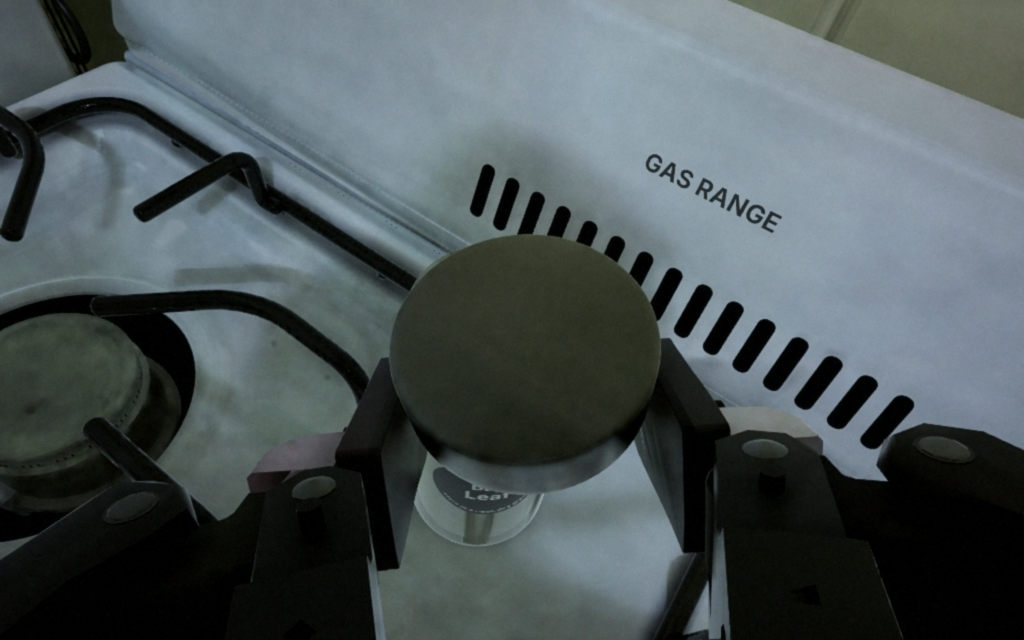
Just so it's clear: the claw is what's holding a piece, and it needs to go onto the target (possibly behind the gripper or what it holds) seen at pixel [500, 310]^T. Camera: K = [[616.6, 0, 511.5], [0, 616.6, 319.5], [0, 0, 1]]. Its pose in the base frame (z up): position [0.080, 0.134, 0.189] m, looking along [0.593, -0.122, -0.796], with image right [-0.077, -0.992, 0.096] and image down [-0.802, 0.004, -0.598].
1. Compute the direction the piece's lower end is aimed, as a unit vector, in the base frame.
[0.04, -0.16, -0.99]

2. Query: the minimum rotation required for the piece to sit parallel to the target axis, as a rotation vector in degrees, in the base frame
[9, 2, 0]

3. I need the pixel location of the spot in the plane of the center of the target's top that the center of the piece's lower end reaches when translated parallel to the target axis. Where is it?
(523, 391)

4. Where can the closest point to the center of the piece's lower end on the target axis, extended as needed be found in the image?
(502, 293)

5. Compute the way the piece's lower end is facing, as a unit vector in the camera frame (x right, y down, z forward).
[0.06, 0.56, 0.83]

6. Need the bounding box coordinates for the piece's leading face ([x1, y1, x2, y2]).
[406, 279, 650, 496]

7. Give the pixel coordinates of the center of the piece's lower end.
(526, 376)

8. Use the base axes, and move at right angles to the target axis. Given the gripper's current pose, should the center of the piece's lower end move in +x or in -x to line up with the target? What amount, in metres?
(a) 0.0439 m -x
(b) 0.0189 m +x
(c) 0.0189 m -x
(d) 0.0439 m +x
b

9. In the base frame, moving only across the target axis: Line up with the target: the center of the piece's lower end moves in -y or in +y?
+y

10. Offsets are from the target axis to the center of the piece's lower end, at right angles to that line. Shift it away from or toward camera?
Away

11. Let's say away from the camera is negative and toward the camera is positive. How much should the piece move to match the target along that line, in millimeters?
-17.8 mm

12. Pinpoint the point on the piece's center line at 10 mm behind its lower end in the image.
(524, 346)

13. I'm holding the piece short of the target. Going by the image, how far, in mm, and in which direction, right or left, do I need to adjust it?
7.1 mm, left

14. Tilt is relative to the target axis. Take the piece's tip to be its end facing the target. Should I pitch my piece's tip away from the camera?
No.

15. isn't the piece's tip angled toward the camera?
no

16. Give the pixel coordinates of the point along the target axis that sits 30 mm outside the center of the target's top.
(514, 199)

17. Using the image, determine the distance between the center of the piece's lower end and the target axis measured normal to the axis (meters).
0.0192
